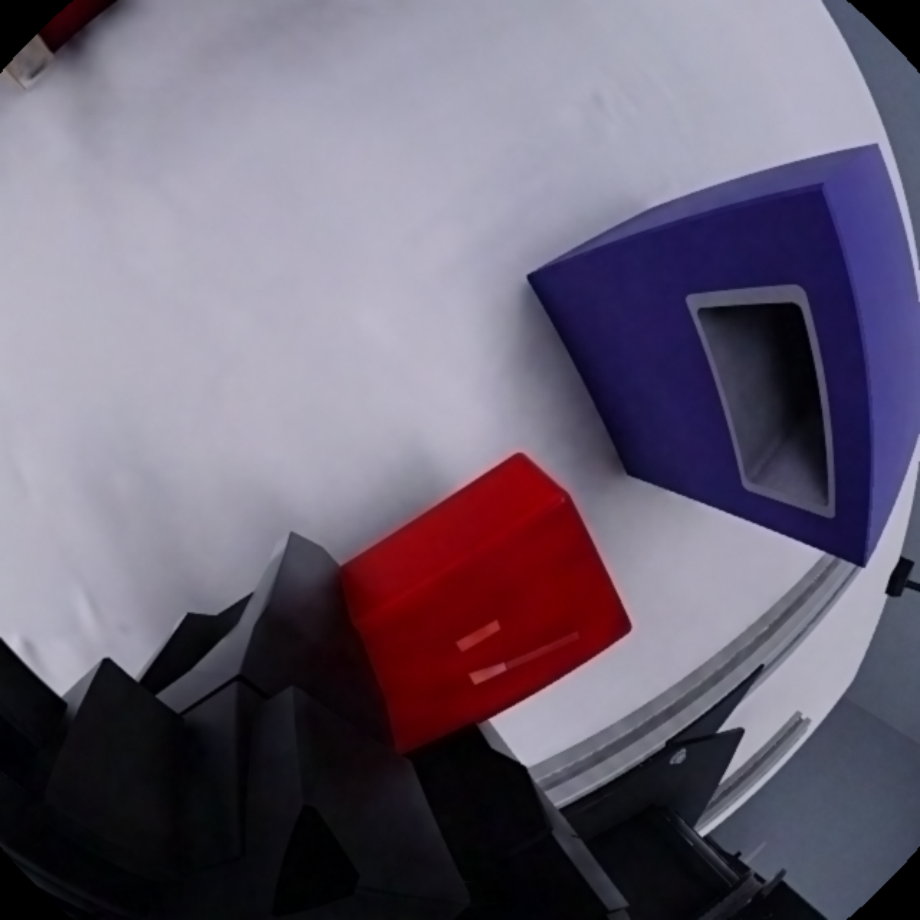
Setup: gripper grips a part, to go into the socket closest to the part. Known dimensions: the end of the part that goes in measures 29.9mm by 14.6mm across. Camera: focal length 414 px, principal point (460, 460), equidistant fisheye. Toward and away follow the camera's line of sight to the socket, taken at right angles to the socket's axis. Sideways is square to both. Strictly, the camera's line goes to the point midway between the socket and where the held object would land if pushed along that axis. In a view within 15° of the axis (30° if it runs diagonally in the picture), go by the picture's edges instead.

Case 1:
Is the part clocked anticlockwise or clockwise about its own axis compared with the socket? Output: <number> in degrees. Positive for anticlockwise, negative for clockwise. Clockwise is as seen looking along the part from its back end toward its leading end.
-4
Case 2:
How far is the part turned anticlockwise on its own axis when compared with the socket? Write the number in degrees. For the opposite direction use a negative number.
-4
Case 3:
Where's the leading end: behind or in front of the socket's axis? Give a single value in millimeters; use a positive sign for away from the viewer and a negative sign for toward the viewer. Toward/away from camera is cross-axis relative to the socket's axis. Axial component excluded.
10.1
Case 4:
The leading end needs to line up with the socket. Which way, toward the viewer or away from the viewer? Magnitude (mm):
toward, 10.1 mm
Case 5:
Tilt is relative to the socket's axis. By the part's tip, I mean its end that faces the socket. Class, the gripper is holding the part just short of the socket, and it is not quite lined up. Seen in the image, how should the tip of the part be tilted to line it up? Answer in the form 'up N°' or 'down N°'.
up 7°
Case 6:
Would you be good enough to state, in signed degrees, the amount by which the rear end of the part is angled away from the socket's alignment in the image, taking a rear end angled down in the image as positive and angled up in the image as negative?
-7°
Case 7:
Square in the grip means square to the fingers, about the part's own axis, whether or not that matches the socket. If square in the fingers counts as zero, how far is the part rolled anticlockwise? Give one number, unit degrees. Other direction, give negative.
-1
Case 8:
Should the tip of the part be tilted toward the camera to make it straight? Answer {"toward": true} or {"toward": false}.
{"toward": false}
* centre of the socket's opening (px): (772, 410)
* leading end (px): (586, 544)
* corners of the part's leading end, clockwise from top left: (525, 444), (574, 486), (636, 631), (592, 578)
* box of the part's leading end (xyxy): [525, 444, 636, 631]
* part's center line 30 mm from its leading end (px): (404, 653)
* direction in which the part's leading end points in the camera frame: [0.85, -0.53, 0.01]
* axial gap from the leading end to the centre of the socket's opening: 31.9 mm
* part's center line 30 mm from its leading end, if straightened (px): (413, 677)
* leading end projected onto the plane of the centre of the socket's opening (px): (718, 415)
